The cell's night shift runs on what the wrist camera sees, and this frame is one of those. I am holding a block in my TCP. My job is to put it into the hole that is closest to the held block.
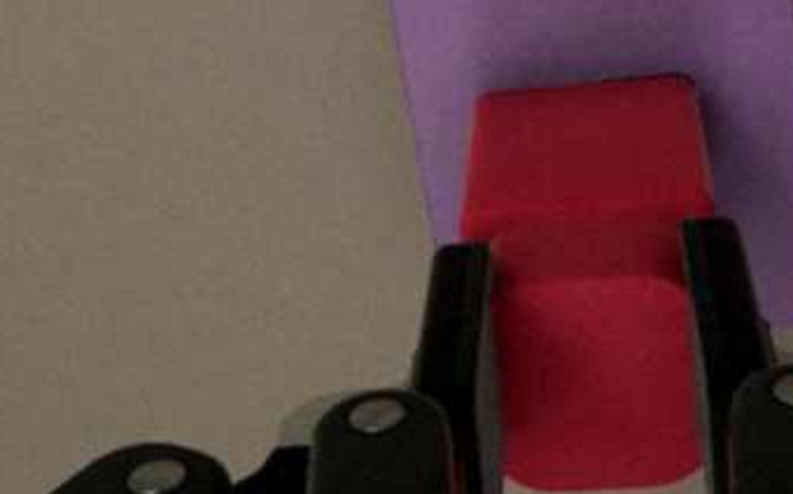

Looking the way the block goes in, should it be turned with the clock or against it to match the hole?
Against it
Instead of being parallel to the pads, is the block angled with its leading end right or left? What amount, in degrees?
0 degrees
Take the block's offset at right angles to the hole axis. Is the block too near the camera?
Yes
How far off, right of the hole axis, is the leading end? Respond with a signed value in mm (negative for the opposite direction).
-0.6
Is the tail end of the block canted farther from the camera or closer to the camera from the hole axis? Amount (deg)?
5 degrees closer
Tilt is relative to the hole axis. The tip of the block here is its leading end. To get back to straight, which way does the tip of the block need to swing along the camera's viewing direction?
Toward the camera
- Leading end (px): (590, 185)
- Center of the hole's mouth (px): (594, 181)
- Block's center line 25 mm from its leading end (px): (592, 265)
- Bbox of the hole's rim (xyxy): [468, 70, 715, 285]
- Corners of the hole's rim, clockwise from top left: (468, 95), (695, 70), (715, 265), (501, 285)
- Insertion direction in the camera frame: [0.08, -0.43, 0.90]
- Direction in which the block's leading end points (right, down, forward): [0.07, -0.35, 0.94]
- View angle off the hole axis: 29 degrees
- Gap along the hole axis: 3.8 mm
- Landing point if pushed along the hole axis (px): (590, 172)
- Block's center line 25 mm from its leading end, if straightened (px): (590, 281)
